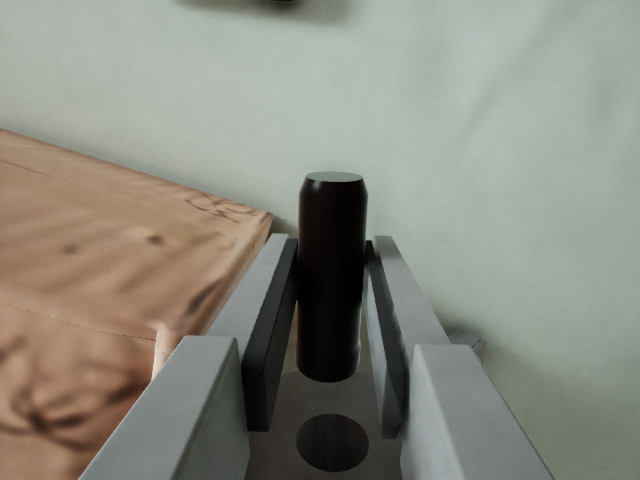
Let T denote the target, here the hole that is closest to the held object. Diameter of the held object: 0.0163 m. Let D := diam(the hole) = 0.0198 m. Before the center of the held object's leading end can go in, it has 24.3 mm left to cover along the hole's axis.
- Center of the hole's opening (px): (332, 439)
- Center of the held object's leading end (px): (327, 359)
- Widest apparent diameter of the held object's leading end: 64 px
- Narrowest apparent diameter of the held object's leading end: 43 px
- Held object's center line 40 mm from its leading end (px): (332, 208)
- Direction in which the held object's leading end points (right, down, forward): [-0.02, 0.93, 0.36]
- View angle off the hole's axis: 47.1 degrees
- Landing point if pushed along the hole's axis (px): (324, 439)
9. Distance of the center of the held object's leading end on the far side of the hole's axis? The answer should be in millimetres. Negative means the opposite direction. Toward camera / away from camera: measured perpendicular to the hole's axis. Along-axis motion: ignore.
0
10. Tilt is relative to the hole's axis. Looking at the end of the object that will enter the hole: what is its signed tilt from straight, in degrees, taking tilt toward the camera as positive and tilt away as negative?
-8.2°
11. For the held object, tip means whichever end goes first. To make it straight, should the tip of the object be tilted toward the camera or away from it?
The tip should be tilted 8.2° toward the camera.
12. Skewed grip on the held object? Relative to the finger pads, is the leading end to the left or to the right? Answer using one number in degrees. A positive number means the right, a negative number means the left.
-1.2
